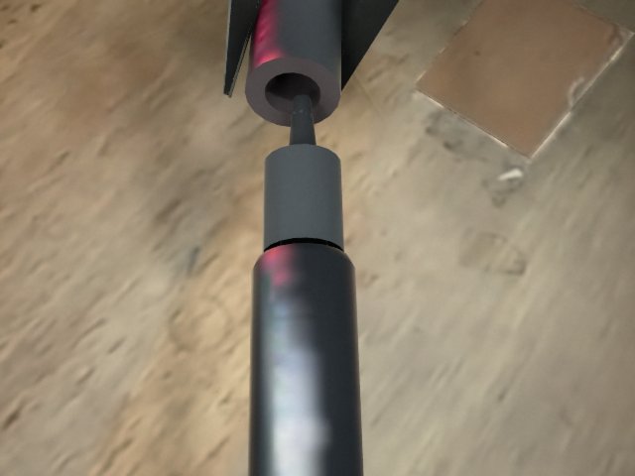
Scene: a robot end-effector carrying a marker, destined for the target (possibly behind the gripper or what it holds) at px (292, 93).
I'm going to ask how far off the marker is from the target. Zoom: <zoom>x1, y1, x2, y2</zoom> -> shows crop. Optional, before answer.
<zoom>210, 30, 440, 260</zoom>
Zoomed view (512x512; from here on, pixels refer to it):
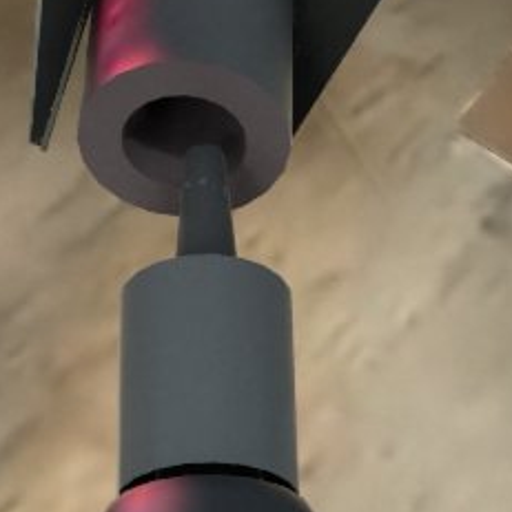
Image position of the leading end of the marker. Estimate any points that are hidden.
x=204, y=153
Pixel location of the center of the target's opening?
x=184, y=142
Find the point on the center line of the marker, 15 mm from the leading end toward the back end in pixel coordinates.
x=206, y=334
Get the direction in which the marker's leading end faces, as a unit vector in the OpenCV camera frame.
[-0.02, -0.90, 0.44]
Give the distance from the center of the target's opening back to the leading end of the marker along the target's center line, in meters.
0.0013
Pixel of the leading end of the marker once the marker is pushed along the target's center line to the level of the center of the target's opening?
x=205, y=140
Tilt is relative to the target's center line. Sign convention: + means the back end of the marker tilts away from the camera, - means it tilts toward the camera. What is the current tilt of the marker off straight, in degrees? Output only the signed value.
+8
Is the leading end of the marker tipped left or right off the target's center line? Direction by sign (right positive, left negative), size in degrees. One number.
-3
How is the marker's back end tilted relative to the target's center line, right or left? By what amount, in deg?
3° right
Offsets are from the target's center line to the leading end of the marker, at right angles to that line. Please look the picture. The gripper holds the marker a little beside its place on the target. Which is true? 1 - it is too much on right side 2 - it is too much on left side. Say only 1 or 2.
1
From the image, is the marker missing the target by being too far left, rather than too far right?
No
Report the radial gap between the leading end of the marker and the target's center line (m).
0.0015
